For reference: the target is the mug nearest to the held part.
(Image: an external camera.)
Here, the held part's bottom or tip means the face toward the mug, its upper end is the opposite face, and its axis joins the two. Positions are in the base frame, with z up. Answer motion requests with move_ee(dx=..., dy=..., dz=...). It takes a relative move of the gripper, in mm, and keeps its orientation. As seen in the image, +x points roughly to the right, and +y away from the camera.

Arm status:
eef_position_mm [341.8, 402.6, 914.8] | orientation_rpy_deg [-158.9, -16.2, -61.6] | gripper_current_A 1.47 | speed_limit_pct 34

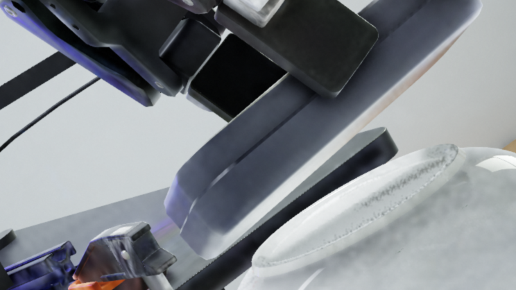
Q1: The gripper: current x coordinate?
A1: 341.8 mm
